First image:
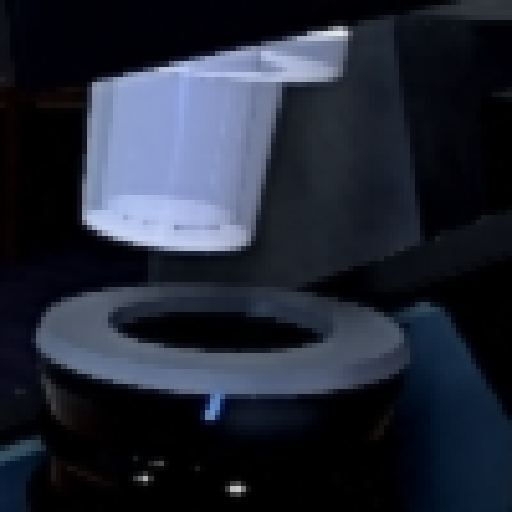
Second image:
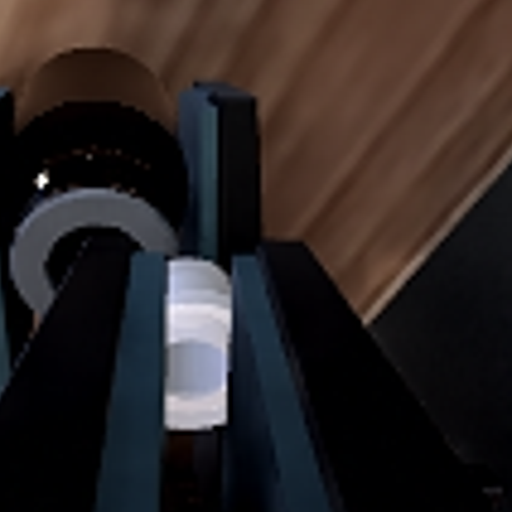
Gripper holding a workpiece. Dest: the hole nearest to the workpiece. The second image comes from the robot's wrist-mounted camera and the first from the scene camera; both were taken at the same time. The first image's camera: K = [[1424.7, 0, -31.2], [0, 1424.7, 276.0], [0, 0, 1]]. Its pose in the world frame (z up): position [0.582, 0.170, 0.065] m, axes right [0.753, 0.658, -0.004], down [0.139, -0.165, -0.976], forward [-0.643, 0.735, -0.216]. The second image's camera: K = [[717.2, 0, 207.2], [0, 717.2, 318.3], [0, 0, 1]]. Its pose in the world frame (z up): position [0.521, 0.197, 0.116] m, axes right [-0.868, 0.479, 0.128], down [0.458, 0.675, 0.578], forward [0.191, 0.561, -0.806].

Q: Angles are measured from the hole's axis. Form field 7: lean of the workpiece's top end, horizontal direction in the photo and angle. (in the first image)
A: Right, 6°
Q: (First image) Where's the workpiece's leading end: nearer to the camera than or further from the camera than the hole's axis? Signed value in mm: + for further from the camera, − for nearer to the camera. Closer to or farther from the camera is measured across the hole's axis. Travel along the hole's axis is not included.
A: +9.6
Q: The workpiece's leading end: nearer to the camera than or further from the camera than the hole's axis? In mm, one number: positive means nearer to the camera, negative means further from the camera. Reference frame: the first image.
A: -9.6
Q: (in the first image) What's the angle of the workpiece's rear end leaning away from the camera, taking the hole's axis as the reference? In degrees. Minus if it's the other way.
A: -3
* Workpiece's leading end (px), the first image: x=166, y=228
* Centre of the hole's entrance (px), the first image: x=219, y=323
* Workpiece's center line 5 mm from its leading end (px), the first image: x=177, y=144
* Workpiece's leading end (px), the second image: x=188, y=294
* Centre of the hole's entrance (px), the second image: x=97, y=270
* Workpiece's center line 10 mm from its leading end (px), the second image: x=190, y=355
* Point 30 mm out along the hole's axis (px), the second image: x=99, y=470
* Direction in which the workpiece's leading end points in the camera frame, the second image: [-0.04, -0.64, 0.77]
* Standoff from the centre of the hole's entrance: 3.1 mm
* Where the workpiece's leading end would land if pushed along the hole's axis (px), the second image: x=185, y=279
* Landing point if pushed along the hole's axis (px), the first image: x=165, y=281
